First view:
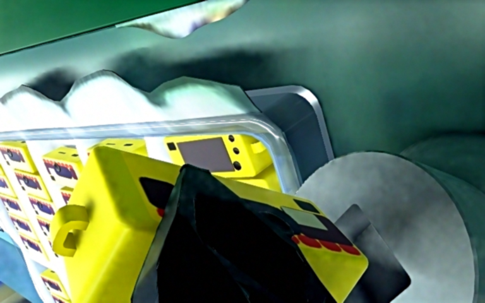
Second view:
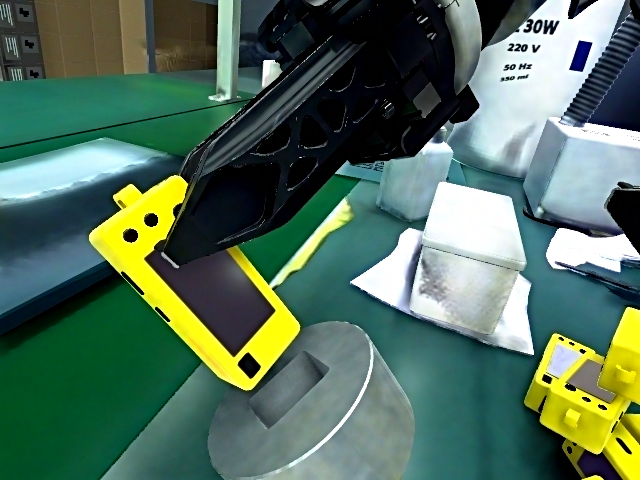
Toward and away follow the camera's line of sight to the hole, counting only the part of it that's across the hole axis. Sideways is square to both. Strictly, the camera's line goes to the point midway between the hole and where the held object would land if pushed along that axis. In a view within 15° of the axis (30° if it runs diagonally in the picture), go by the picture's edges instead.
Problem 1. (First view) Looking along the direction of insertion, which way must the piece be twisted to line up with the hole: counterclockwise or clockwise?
clockwise
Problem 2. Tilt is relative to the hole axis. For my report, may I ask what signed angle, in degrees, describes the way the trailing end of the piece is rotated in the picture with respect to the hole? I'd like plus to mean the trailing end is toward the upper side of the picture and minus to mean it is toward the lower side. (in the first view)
+2.0°
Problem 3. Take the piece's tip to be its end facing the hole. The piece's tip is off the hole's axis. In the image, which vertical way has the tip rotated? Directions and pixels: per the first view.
Down
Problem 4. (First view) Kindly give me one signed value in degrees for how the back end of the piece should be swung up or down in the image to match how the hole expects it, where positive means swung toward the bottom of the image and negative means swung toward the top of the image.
+2.0°
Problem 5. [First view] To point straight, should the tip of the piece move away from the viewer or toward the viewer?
away
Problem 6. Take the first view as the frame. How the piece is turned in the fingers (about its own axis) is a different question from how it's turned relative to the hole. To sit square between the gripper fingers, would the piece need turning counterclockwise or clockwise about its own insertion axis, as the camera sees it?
Clockwise
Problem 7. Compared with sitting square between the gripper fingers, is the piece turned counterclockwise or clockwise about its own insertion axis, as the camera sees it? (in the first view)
Counterclockwise
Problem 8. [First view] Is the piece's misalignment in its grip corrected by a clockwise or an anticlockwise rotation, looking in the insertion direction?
Clockwise
